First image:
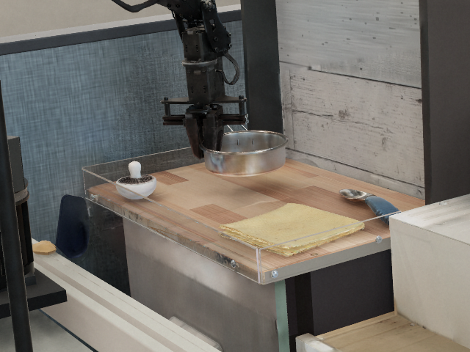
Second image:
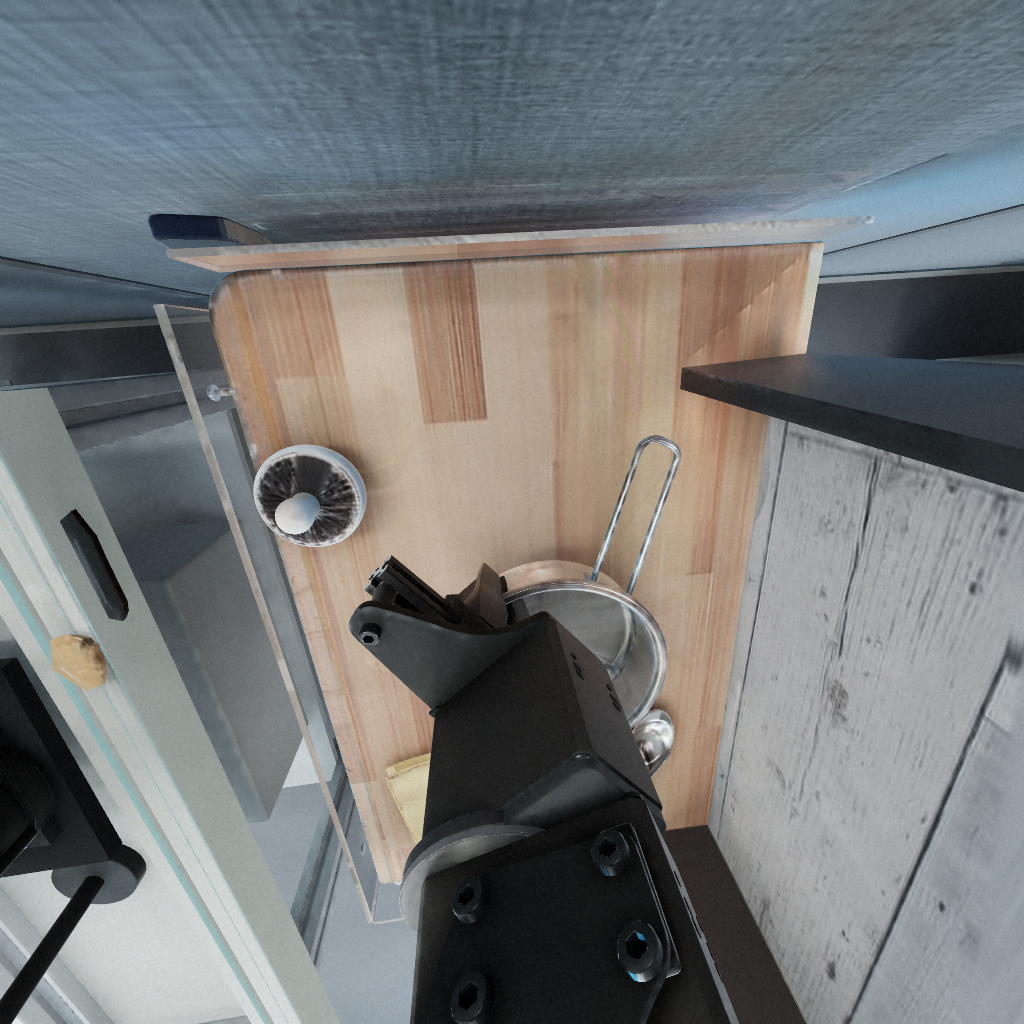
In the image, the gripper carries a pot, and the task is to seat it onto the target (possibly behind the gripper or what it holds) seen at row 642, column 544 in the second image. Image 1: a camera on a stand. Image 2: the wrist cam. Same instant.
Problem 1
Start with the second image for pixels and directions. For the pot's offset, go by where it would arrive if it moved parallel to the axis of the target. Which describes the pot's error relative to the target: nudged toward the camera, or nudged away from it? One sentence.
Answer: It's nudged toward the camera.
